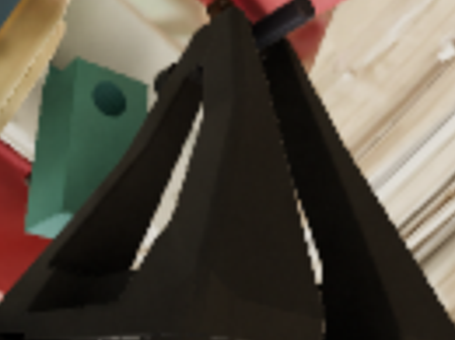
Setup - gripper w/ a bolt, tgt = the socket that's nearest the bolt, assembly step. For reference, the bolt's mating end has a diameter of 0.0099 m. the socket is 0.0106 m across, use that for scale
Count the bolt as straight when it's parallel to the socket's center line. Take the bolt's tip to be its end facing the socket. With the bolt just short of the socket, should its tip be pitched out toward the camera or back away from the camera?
Out toward the camera
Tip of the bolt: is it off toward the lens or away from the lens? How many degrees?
Away from the lens, 5°
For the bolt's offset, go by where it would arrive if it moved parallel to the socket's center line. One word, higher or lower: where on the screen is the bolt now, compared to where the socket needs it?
lower
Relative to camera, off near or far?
Far
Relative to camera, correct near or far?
Near
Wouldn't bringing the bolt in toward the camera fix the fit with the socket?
Yes
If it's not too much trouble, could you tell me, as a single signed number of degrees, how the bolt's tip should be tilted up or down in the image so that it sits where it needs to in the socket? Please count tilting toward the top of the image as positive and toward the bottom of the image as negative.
-3°
